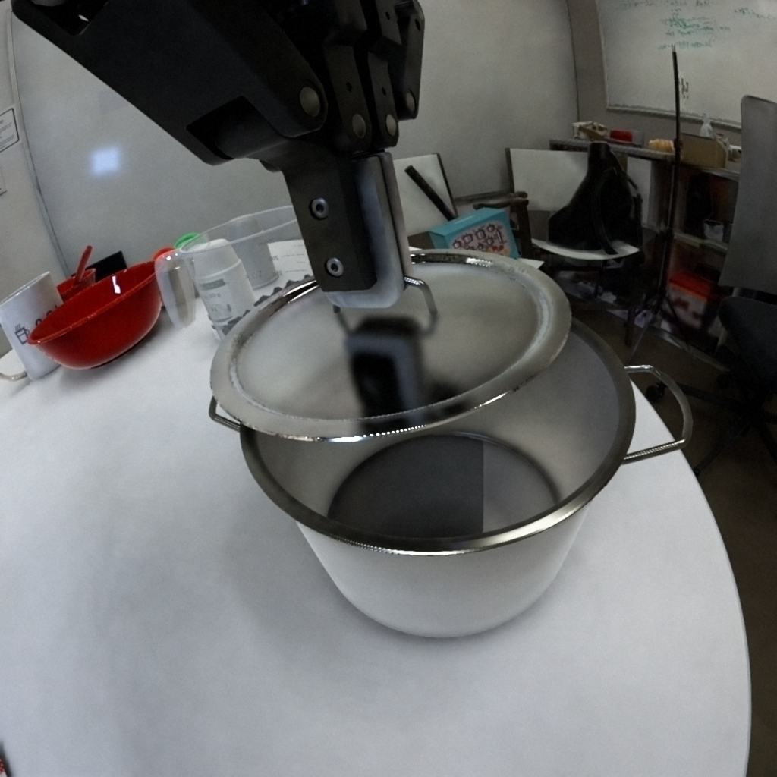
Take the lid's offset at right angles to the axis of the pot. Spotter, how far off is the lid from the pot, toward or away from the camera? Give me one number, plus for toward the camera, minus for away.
-20.3 mm

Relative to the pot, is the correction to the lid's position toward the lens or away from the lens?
Toward the lens

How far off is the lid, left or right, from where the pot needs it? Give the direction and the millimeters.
11.0 mm left

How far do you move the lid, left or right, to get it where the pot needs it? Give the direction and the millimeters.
11.0 mm right

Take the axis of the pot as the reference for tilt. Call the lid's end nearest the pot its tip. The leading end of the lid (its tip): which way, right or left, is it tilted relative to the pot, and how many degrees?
Right, 3.1°
